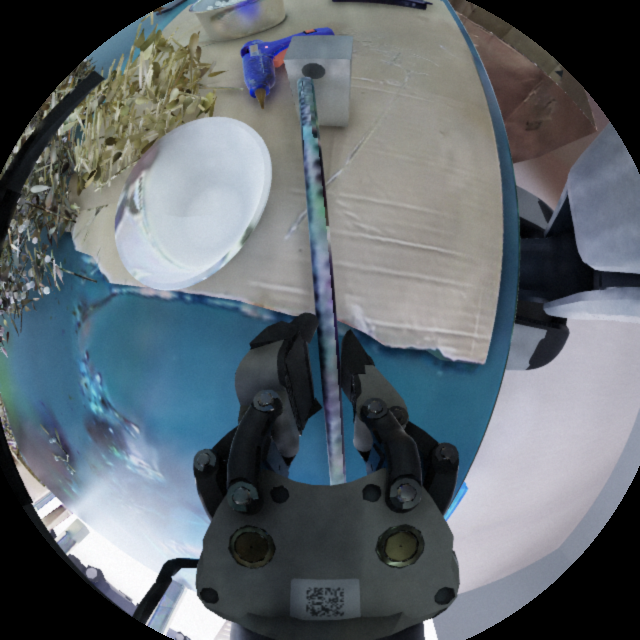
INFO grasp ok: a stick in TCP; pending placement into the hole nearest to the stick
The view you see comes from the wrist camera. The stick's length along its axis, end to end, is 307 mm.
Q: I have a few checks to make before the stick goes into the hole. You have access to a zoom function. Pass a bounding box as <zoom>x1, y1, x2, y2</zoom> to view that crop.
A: <zoom>250, 40, 350, 140</zoom>
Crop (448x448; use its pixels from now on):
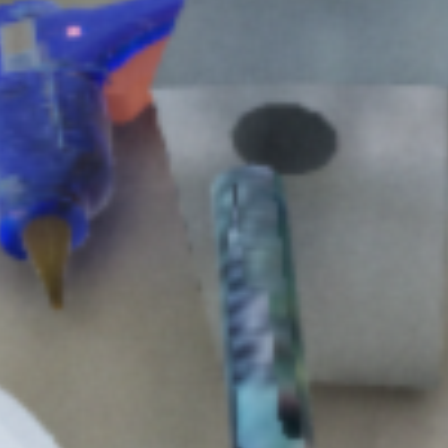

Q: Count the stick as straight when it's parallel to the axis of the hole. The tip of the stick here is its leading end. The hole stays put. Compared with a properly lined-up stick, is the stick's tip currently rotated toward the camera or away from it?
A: The tip is rotated 3° toward the camera.

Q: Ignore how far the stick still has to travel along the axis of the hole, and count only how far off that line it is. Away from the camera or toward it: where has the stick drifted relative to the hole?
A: Away from it

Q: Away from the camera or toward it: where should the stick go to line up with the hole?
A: Toward it

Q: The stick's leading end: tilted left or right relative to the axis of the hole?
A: Left

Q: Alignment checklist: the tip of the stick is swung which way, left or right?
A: left
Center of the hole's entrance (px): (284, 140)
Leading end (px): (248, 188)
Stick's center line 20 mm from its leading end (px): (257, 280)
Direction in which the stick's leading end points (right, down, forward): [-0.08, -0.98, -0.18]
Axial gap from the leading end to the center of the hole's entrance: 10 mm
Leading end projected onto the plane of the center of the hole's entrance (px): (257, 152)
